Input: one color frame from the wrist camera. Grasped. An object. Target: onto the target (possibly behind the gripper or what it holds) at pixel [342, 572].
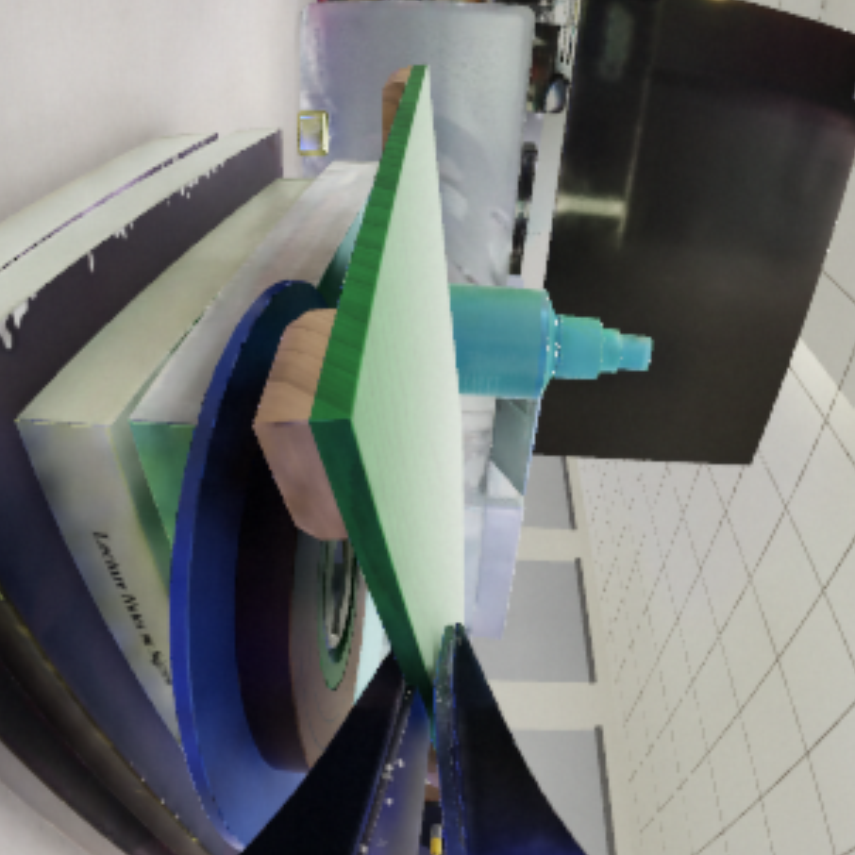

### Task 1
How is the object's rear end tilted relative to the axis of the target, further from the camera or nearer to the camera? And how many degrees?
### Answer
nearer, 4°
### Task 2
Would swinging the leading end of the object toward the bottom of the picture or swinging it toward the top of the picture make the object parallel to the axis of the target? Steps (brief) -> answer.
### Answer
Leading end at [398, 427]
10 mm back along its center line: [441, 425]
If it were straight, that would be at [442, 430]
The difference has a component of 4.9 px toward the top of the picture
At about 4.4 px/mm, that's 4.9 / 4.4 = 1.1 mm
Its rear end leans asin(1.1 / 10) = 6° that way, so its leading end points toward the bottom of the picture
Answer: up
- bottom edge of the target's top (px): [337, 762]
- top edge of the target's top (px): [357, 369]
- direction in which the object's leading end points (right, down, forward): [-1.00, 0.06, -0.01]
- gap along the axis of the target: 11.1 mm
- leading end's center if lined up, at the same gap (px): [390, 575]
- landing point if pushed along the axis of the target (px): [349, 424]
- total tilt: 7°
